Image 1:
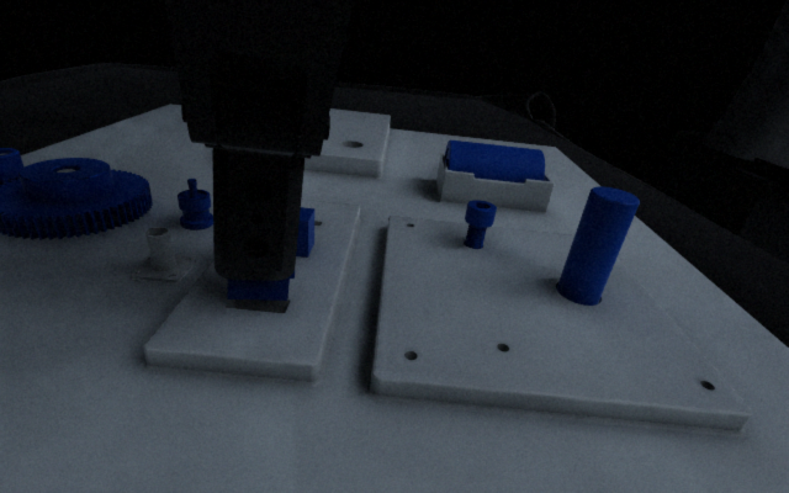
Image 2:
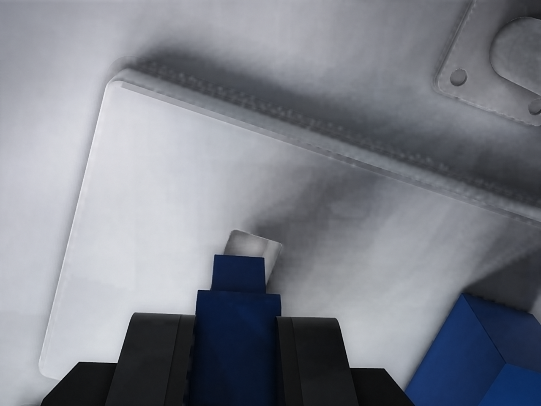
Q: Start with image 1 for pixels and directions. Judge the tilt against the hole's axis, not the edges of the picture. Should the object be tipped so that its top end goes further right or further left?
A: left

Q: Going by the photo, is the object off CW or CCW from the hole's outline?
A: It's off 13° CCW.

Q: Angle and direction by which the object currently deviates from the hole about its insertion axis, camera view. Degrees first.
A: 13° counterclockwise
